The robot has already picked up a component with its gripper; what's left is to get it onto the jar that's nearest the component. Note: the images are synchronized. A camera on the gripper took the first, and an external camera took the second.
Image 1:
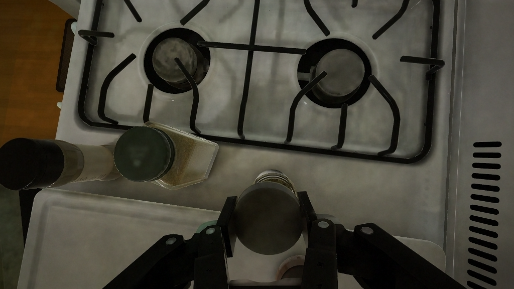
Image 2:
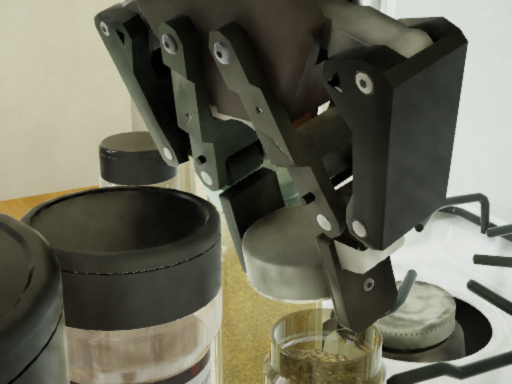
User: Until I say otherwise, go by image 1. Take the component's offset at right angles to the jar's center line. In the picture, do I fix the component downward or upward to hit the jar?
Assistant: Fix it upward in the picture.

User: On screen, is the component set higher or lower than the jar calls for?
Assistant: lower

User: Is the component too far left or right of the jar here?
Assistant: left

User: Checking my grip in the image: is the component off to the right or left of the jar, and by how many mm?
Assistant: Left, 4 mm

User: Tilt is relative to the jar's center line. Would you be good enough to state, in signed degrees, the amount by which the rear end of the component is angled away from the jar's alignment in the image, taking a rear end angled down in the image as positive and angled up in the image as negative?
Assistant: +11°

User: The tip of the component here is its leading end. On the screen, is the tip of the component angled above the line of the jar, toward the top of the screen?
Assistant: Yes
